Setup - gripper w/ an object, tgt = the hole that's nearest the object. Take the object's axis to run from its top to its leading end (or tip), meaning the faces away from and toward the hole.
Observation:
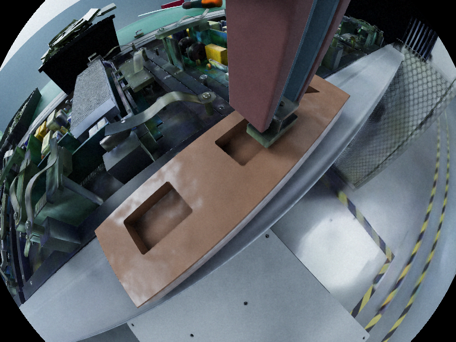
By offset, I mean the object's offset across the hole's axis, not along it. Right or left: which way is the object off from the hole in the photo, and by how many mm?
Right, 10 mm

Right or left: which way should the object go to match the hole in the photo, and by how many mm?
Left, 10 mm

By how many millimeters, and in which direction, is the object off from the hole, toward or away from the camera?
5 mm away from the camera

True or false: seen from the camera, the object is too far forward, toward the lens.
False

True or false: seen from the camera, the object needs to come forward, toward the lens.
True
